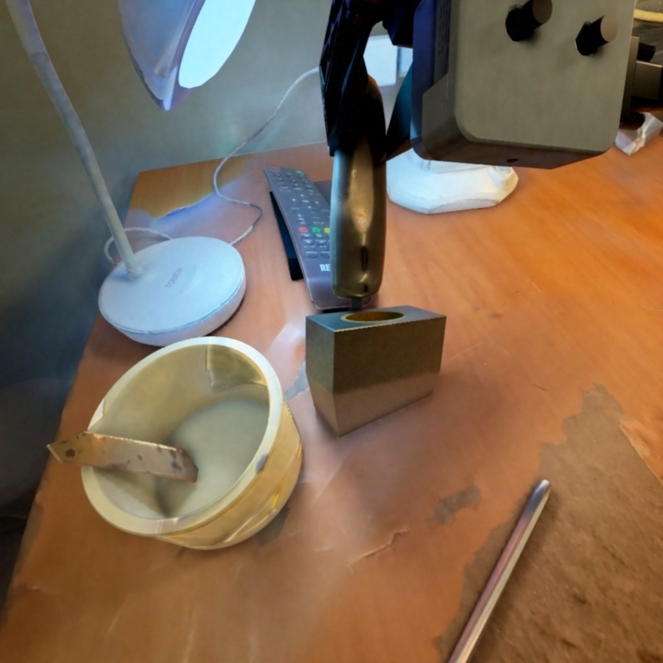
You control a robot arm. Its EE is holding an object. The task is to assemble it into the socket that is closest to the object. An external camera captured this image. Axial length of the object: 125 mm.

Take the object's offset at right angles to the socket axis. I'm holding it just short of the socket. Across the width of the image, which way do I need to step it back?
To the right.

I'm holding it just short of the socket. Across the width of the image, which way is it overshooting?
To the left.

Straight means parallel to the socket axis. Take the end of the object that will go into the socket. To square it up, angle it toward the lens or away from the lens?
Toward the lens

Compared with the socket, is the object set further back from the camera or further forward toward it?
Further back
